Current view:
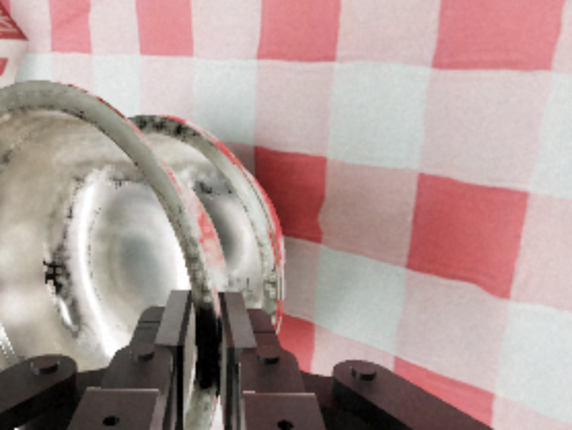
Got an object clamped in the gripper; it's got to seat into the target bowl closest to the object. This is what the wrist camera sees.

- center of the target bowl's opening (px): (158, 258)
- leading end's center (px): (143, 266)
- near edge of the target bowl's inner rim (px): (252, 223)
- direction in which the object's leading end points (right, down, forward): [0.58, -0.14, 0.80]
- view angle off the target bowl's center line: 50°
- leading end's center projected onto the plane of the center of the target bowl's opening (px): (206, 242)
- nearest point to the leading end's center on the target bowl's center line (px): (96, 282)
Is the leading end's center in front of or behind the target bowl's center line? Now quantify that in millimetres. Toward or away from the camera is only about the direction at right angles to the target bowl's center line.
32.8 mm in front
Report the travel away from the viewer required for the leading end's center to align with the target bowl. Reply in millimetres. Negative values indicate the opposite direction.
32.8
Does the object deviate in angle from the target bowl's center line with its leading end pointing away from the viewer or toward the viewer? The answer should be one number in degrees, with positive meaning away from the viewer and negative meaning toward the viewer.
5
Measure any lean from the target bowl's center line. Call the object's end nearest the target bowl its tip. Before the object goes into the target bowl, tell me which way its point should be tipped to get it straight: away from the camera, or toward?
Toward
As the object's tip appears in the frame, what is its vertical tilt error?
Tip tilted down
